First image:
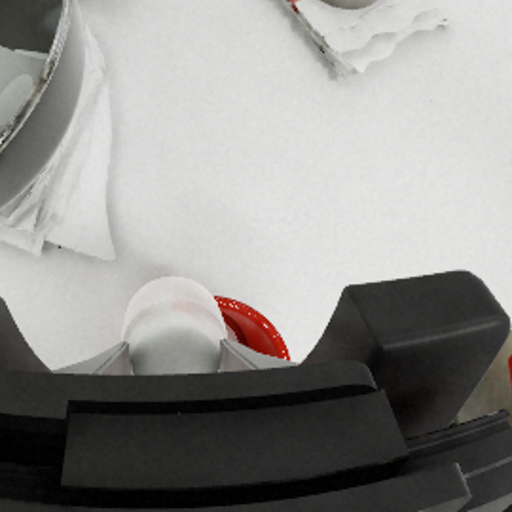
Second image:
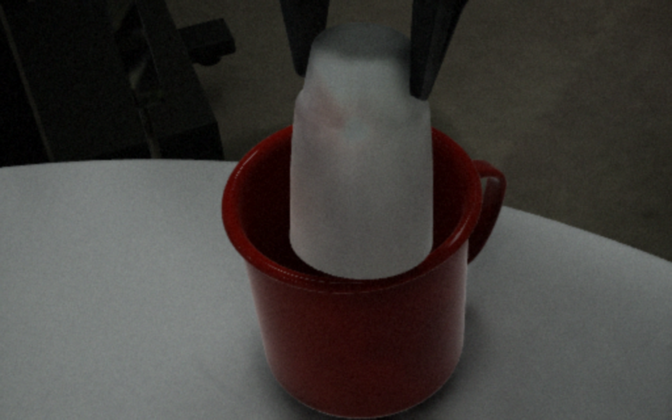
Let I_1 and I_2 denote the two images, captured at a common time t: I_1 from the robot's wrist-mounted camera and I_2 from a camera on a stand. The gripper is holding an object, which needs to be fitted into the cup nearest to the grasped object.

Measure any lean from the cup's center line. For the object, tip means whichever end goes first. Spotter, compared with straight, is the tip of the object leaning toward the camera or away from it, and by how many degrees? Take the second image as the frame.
Toward the camera, 11°
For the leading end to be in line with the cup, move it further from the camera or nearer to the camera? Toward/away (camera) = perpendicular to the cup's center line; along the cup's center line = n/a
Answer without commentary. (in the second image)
further
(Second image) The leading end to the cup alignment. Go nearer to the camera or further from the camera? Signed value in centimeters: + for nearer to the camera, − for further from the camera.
-3.79
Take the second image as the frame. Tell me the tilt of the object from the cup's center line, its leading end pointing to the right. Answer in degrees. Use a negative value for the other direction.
-6
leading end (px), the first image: (173, 321)
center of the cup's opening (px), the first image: (206, 382)
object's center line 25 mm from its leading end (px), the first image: (174, 339)
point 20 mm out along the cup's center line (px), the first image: (211, 392)
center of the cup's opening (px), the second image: (349, 191)
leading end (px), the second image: (361, 239)
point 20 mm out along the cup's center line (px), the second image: (345, 147)
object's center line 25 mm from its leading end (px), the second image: (363, 170)
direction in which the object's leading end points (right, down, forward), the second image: [-0.02, 0.85, 0.53]
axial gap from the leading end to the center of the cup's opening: 1.33 cm
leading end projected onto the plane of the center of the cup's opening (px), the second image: (363, 268)
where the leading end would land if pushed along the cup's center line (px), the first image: (172, 319)
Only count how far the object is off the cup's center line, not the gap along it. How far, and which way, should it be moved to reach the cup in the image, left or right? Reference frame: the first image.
17.6 mm right
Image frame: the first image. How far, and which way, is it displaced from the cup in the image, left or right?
17.6 mm left
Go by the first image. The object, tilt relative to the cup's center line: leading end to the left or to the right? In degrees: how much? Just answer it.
right, 1°
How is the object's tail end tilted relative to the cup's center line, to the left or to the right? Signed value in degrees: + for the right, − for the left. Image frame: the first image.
-1
